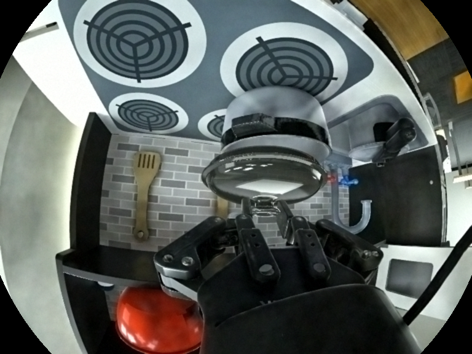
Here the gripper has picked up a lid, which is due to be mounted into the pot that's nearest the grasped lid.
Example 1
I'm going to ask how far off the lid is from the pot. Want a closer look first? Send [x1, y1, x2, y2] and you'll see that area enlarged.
[130, 60, 370, 300]
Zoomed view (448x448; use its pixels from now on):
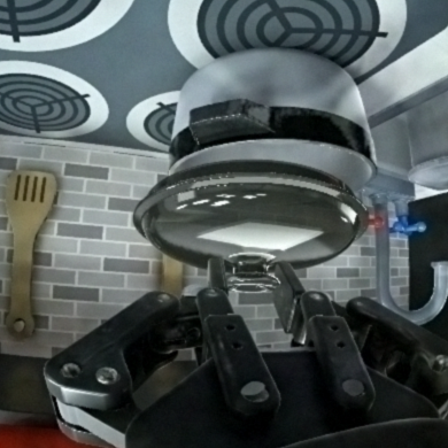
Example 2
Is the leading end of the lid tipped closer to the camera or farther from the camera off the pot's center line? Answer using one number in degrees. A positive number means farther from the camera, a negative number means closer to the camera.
12
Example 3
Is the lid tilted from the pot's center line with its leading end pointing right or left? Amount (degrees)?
left, 1°
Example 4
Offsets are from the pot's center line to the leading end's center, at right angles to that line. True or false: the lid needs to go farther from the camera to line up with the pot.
True
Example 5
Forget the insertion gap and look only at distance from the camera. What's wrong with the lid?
Too close to the camera.
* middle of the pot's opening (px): (272, 182)
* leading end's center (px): (251, 215)
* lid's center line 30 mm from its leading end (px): (250, 270)
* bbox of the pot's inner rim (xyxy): [173, 143, 371, 204]
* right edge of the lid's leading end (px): (353, 214)
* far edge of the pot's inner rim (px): (270, 204)
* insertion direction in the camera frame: [0.04, -0.98, 0.18]
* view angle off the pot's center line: 73°
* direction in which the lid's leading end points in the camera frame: [0.06, -0.92, 0.38]
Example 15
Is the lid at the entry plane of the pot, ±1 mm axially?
no
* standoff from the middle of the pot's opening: 23.4 mm
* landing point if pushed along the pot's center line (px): (250, 173)
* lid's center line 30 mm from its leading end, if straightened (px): (250, 272)
